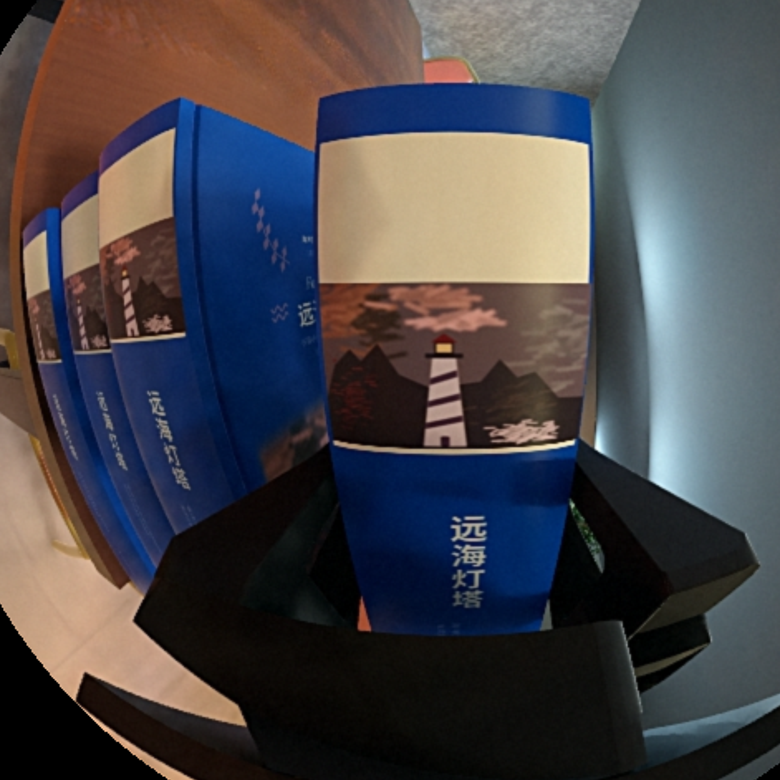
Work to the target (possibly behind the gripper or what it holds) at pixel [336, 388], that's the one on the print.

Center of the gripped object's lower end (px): [396, 440]
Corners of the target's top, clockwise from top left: [179, 95], [374, 181], [412, 488], [325, 669]
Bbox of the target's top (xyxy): [179, 95, 412, 669]
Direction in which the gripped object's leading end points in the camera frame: [-1.00, 0.00, -0.02]
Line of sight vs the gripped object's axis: 81.0°
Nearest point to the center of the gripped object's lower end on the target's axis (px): [395, 388]
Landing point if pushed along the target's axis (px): [337, 438]
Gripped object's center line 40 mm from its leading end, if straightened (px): [491, 441]
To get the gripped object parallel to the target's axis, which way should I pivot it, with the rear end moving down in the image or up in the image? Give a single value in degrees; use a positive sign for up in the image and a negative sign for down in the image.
0.8
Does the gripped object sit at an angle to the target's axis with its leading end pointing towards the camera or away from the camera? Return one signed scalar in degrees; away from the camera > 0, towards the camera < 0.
-10.5
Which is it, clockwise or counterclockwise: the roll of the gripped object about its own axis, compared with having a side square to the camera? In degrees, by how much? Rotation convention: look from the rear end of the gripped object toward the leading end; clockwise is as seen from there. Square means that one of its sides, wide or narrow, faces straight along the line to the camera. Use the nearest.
Counterclockwise, 28.6°
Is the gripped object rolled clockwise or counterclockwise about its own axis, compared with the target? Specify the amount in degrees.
Counterclockwise, 0.6°
